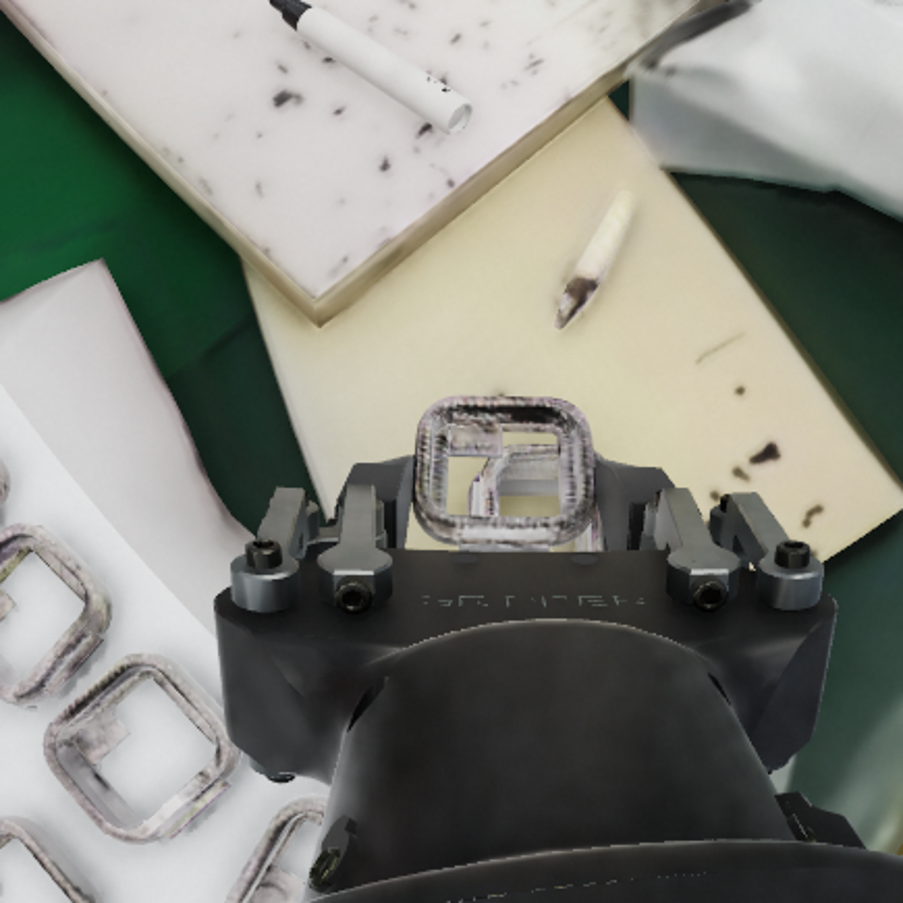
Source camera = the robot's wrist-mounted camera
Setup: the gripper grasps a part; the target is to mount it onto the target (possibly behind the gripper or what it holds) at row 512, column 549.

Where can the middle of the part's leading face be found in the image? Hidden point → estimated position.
[503, 478]

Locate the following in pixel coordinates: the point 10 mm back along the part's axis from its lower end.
[505, 461]

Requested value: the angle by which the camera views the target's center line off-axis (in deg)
20

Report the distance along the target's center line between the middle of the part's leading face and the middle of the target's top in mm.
26.6 mm

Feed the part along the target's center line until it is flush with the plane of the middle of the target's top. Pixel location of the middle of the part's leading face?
[497, 508]

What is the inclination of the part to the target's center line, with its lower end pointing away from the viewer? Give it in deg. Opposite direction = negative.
-5

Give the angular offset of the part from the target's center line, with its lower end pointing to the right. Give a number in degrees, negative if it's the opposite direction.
+2

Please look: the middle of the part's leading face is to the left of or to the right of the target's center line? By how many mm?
15.7 mm left

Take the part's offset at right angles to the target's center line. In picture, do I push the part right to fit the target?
Yes
